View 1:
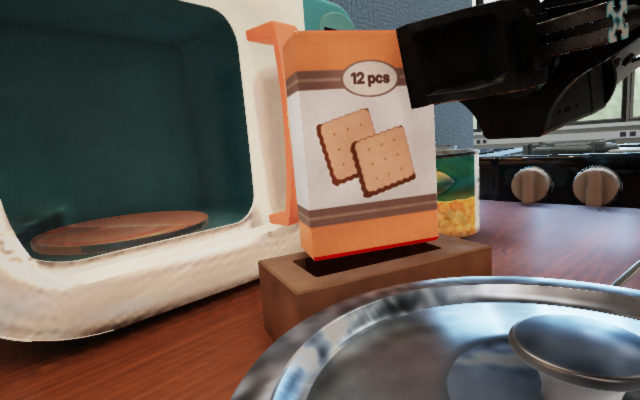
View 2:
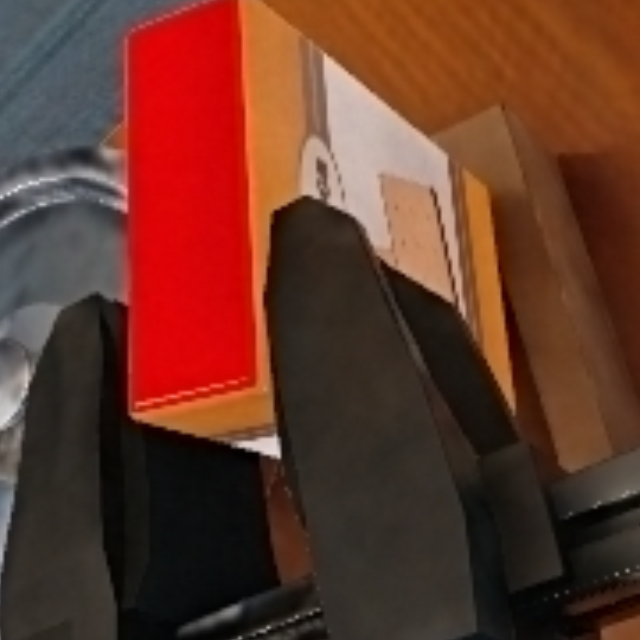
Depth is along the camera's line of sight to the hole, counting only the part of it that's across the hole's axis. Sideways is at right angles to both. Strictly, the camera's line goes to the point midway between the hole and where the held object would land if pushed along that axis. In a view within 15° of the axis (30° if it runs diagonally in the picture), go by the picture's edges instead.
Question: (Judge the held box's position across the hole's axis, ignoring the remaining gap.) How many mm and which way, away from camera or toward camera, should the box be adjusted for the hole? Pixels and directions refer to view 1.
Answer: 2 mm toward the camera.
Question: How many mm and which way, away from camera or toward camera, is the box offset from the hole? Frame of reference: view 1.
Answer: 2 mm away from the camera.
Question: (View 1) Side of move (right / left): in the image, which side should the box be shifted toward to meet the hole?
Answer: Left
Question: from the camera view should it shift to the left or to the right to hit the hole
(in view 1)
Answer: to the left
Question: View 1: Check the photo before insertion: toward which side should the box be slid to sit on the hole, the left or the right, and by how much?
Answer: The left, 1 mm
